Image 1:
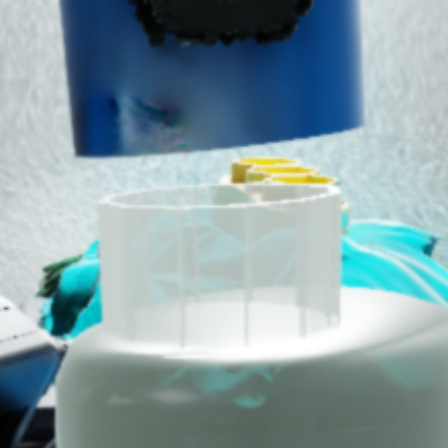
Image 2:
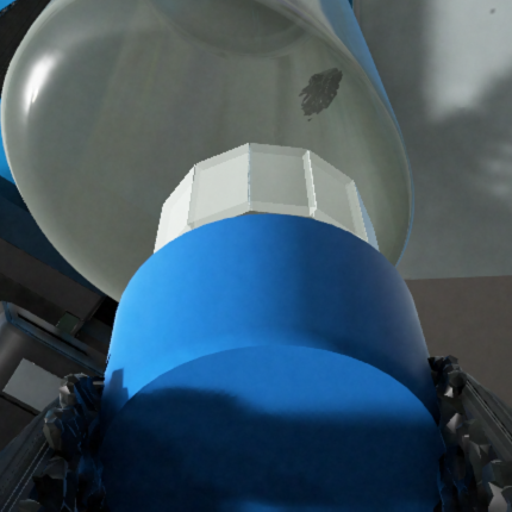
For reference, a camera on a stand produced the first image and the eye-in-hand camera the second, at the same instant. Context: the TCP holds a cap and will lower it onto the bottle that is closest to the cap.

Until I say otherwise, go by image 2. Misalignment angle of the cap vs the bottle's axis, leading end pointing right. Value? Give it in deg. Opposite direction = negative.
-0.6
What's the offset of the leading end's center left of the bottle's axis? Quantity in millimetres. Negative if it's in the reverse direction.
0.2
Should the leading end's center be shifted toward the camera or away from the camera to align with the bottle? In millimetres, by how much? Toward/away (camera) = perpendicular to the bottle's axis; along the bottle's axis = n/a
toward, 0.1 mm
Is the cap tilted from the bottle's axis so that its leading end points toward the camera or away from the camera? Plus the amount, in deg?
toward, 3.4°
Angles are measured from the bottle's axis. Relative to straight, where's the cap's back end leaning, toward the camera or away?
It's leaning away from the camera.
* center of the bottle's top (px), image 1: (217, 194)
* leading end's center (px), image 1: (216, 139)
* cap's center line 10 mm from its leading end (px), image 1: (210, 62)
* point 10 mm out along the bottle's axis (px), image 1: (216, 118)
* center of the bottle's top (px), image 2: (267, 308)
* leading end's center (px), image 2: (266, 343)
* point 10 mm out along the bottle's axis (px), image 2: (268, 356)
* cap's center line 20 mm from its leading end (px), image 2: (271, 468)
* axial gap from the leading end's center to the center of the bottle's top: 7.3 mm
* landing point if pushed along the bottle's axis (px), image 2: (265, 309)
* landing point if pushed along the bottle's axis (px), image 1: (217, 194)
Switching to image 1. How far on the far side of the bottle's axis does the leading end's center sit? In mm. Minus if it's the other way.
0.2
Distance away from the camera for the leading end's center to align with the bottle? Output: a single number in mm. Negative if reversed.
-0.2
